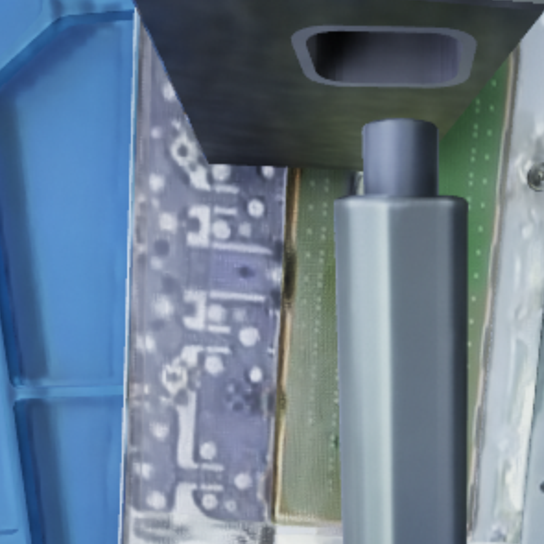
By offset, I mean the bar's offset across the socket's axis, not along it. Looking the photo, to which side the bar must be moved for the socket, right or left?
Left
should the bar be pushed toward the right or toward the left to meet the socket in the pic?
toward the left
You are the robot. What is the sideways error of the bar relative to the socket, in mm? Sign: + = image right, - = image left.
+1.8 mm
